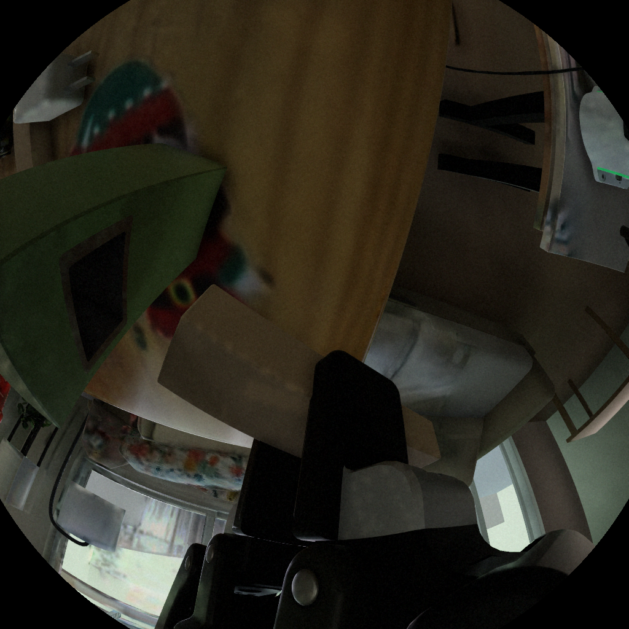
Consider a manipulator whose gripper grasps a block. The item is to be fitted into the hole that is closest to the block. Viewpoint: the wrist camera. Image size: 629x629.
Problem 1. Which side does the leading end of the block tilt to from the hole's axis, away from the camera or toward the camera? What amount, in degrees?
toward, 4°
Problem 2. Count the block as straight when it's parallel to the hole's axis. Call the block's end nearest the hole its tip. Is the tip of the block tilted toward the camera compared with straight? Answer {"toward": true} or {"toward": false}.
{"toward": true}
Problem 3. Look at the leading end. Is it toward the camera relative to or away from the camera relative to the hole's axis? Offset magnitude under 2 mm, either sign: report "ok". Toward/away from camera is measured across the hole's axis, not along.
away
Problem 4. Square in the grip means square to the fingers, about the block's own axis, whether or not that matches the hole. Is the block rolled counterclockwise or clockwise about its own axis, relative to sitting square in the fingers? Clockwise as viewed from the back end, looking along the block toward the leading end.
clockwise
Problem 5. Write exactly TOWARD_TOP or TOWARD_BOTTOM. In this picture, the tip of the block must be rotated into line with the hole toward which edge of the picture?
TOWARD_BOTTOM
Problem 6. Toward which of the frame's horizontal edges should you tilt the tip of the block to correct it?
Toward the bottom edge
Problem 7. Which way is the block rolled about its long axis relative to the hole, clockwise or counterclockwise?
clockwise
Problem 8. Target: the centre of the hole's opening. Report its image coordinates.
(101, 300)
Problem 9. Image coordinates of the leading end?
(181, 334)
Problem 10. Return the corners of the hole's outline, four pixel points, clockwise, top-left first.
(68, 267), (126, 230), (123, 320), (87, 362)
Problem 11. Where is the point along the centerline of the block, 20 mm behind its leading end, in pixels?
(255, 382)
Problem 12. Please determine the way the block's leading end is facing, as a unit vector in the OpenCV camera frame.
[-0.79, -0.55, -0.26]
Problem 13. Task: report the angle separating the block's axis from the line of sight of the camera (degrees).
82°
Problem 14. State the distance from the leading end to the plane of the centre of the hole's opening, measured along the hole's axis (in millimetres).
18 mm
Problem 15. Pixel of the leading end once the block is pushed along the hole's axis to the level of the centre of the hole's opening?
(118, 301)
